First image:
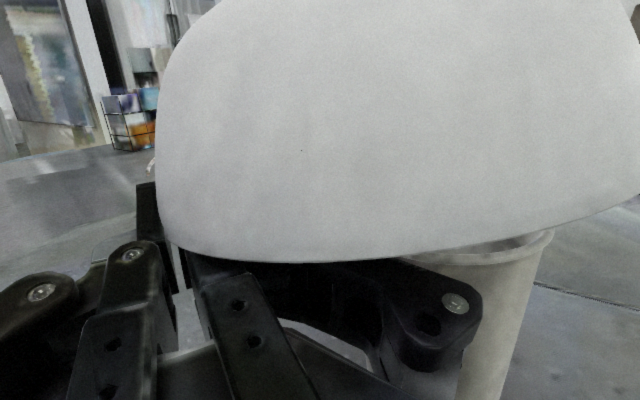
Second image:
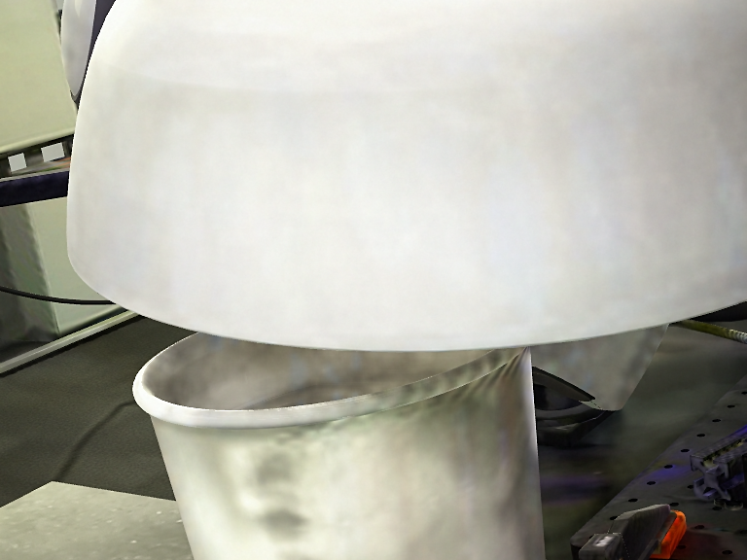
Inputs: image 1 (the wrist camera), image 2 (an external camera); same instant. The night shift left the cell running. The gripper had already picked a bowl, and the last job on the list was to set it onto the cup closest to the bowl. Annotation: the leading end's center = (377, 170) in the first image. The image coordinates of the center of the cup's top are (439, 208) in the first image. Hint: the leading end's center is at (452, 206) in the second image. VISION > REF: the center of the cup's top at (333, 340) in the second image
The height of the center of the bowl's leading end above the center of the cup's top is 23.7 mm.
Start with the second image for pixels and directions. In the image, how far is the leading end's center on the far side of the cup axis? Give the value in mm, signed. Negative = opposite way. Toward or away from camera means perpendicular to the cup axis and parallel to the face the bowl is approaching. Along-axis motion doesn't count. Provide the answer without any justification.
9.1
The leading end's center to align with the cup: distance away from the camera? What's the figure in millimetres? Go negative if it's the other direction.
-9.1
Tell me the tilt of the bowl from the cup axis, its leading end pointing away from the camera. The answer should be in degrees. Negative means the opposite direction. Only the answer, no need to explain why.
6
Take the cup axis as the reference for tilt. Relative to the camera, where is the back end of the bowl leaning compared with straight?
Toward the camera
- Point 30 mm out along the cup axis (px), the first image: (443, 145)
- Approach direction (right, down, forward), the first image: [0.07, 0.93, 0.35]
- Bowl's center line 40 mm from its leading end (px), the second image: (444, 30)
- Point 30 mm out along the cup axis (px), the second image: (309, 210)
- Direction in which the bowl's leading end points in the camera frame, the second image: [0.06, 0.94, 0.34]
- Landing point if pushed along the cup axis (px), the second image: (468, 306)
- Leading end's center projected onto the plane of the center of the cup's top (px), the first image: (378, 221)
